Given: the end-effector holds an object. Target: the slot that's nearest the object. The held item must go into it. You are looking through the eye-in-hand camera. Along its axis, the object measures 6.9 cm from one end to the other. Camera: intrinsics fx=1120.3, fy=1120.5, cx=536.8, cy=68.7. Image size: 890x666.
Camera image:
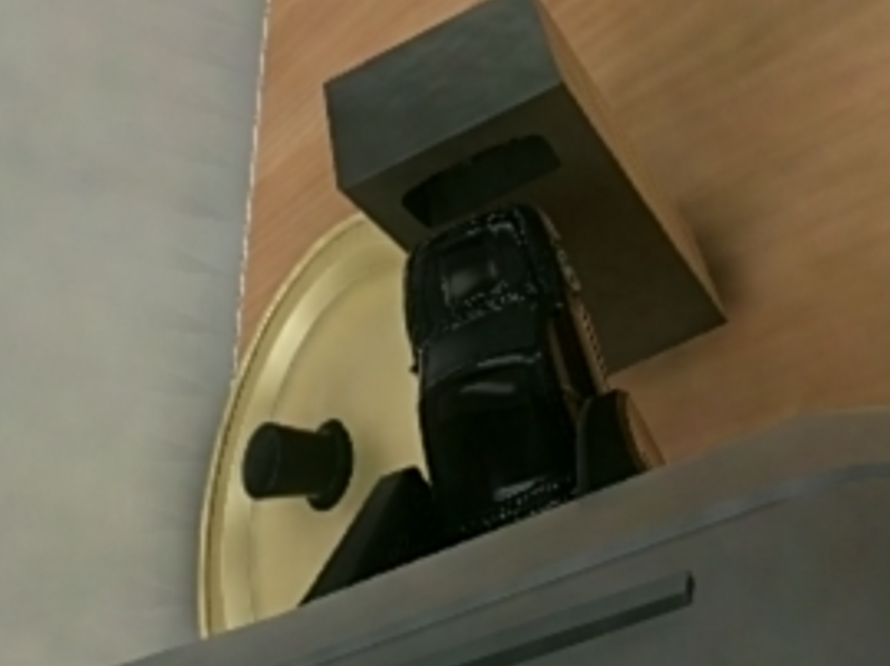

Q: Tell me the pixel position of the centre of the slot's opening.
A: [479, 180]
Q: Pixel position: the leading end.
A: [470, 223]
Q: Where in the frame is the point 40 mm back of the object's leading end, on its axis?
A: [528, 449]
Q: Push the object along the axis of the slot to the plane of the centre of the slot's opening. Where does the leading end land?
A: [461, 184]
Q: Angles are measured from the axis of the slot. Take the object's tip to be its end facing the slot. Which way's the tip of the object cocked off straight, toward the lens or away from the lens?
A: Toward
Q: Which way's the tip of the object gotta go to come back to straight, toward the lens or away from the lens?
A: Away
